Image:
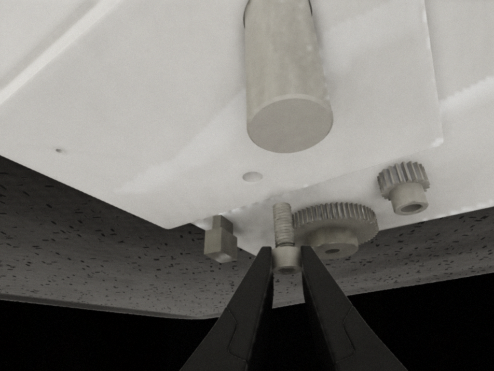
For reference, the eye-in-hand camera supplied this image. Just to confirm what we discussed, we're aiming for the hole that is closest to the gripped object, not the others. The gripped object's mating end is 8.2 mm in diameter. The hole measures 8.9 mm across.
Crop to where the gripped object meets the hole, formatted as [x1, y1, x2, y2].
[200, 130, 360, 290]
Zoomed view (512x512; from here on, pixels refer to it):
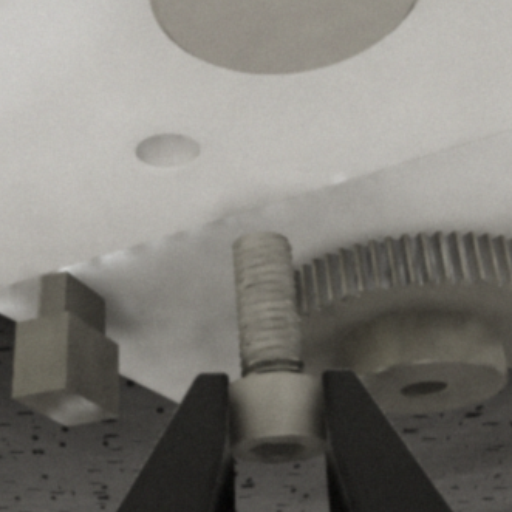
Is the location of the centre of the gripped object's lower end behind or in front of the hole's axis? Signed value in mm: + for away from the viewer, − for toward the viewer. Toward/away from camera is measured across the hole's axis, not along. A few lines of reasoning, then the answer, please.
Leading end at (261, 245), hole at (168, 152)
Gap along the axis ≈ 12.6 mm
Pushed straight in, it lands at (255, 167)
Its miss has a component of 20.1 px away from the viewer
Scale that way ≈ 3.7 px/mm
Offset = 20.1 / 3.7 = 5.4 mm
Answer: +5.4
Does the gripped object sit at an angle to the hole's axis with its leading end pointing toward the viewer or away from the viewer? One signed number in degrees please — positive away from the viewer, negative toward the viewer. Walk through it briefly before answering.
If it were straight, the gripped object would be seen about 63° from end-on
It's seen about 63° from end-on
Its back end leans 63 - 63 = 0°
Answer: 0
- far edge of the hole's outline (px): (170, 169)
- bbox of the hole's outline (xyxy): [136, 134, 200, 169]
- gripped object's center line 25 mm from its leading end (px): (277, 423)
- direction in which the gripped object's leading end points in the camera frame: [-0.02, -0.86, 0.51]
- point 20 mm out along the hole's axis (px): (171, 281)
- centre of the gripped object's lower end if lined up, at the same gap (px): (170, 231)
